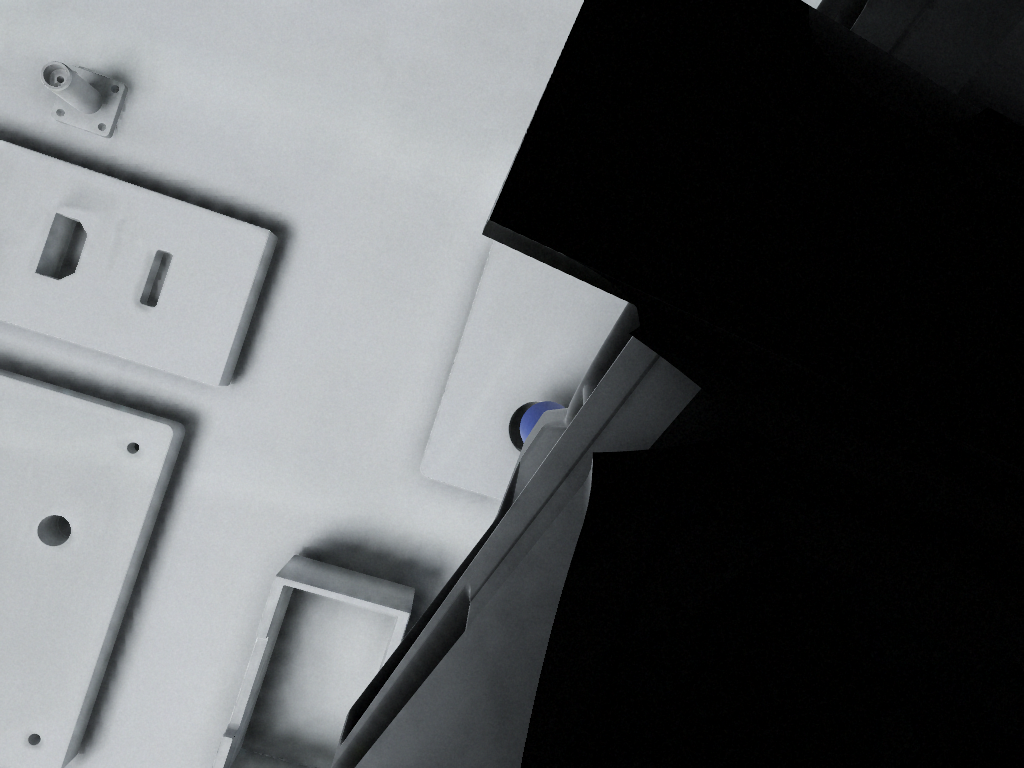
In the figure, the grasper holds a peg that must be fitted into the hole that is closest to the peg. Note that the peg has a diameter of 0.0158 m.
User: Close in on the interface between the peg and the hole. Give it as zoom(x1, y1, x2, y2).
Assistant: zoom(490, 380, 610, 500)
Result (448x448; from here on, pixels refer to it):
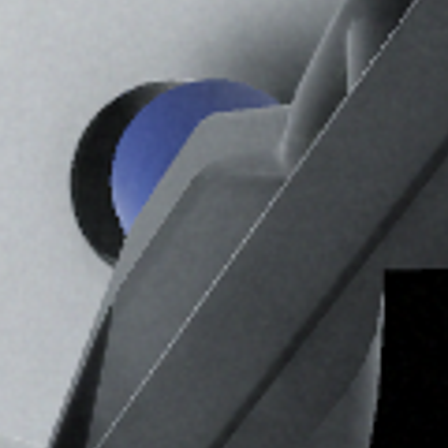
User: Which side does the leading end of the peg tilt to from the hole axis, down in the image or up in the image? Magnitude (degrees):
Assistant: Unclear from this view: somewhere between 26° up and 2° down. A closer look or another angle would help.
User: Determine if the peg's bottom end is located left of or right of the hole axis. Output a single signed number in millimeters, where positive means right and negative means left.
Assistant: 1
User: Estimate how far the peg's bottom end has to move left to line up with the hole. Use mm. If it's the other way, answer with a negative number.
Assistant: 1
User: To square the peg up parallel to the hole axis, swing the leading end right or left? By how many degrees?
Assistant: Unclear from this view: probably between 12° left and 16° right. I'd look again from closer, or from another side.
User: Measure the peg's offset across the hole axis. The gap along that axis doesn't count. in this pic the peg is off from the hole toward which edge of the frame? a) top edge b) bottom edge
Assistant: a
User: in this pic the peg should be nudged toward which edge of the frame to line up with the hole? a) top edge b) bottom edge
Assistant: b
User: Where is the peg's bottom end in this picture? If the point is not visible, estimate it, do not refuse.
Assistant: [210, 176]
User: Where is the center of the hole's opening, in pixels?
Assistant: [173, 183]
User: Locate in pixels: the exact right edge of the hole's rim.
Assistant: [275, 182]
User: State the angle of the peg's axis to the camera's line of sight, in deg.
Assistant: 17°
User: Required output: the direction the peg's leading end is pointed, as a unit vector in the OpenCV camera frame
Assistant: [-0.11, -0.18, 0.98]
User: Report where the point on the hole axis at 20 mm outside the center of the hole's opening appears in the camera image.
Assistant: [212, 205]
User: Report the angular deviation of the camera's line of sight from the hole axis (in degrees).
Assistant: 10°
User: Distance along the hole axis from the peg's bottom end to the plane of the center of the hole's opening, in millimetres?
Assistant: Can't tell exactly from nearly end-on: probably 0 to 15 mm. A look from the side would help.
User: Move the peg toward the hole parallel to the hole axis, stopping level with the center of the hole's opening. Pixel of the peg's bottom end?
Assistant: [190, 166]
